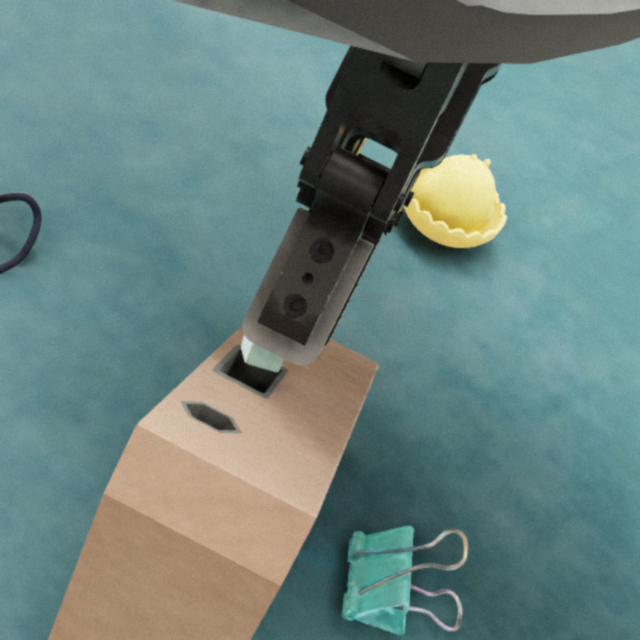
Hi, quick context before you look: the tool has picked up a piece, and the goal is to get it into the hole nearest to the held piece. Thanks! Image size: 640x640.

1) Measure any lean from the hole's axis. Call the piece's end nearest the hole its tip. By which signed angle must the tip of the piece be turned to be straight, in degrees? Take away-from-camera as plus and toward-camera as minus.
+4°
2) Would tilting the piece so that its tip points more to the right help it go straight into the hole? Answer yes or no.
no
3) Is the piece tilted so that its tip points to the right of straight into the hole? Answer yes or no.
yes
